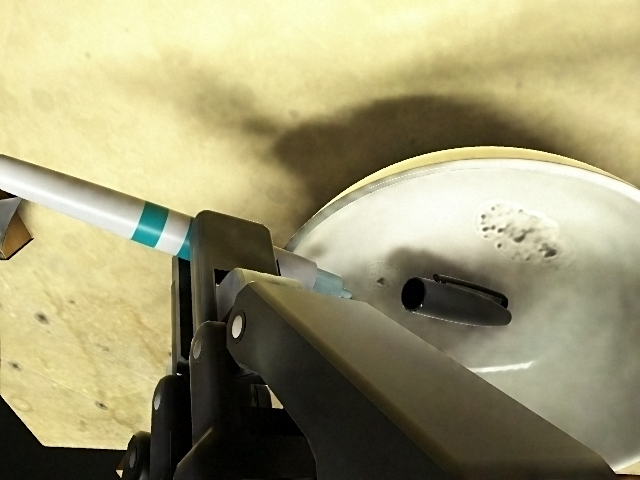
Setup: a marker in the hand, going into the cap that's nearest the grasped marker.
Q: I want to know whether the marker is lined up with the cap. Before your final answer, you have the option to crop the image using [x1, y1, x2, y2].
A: [190, 190, 430, 430]
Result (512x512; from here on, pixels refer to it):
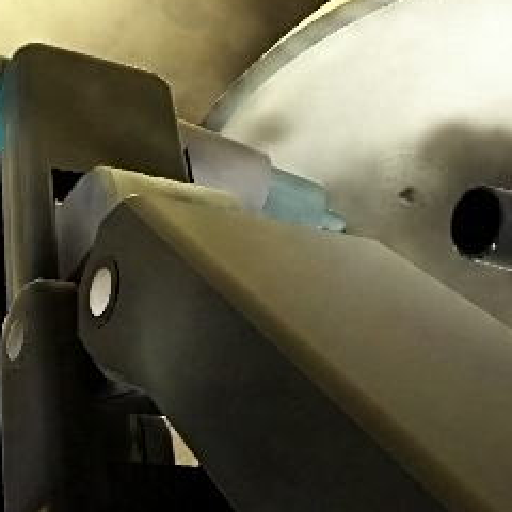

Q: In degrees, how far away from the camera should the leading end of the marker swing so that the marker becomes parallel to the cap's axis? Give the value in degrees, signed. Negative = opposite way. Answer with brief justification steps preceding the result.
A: Leading end at (343, 225)
20 mm back along its center line: (228, 184)
If it were straight, that would be at (231, 199)
The difference has a component of 7.2 px farther from the camera
At about 3.5 px/mm, that's 7.2 / 3.5 = 2.1 mm
Its rear end leans asin(2.1 / 20) = 6° that way, so its leading end points closer to the camera
Answer: 6

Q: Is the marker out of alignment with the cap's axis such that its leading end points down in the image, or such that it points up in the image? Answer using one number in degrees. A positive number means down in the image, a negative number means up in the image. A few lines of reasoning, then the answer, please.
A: Leading end at (343, 225)
20 mm back along its center line: (228, 184)
If it were straight, that would be at (231, 199)
The difference has a component of 13.4 px up in the image
At about 7.11 px/mm, that's 13.4 / 7.11 = 1.9 mm
Its rear end leans asin(1.9 / 20) = 5° that way, so its leading end points down in the image
Answer: 5

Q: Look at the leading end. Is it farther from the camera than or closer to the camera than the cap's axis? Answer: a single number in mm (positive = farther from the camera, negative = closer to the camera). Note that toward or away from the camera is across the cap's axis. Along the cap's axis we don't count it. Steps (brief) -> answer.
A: Leading end at (343, 225), cap at (475, 221)
Gap along the axis ≈ 23.3 mm
Pushed straight in, it lands at (457, 251)
Its miss has a component of 10.8 px farther from the camera
Scale that way ≈ 4.3 px/mm
Offset = 10.8 / 4.3 = 2.5 mm
Answer: 2.5

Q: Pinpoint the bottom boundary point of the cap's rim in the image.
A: (468, 254)

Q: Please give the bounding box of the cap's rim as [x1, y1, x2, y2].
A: [452, 188, 500, 254]

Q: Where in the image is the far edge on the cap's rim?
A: (453, 216)

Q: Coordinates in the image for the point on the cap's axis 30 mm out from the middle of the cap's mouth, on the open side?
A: (325, 183)

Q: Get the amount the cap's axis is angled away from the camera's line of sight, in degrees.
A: 47
